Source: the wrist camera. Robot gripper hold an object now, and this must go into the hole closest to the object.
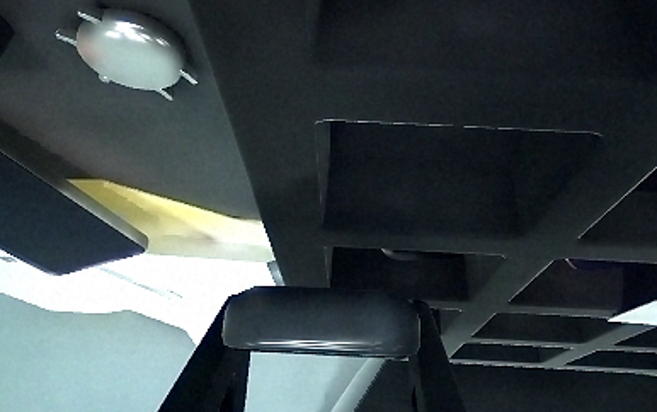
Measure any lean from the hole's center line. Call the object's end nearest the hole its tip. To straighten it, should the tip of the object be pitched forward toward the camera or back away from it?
The tip should be pitched back away from the camera.
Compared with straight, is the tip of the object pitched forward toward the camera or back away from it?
The tip is pitched forward toward the camera.
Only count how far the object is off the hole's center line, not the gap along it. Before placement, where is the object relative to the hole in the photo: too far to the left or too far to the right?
It's too far to the left.
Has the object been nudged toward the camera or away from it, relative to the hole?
Toward it
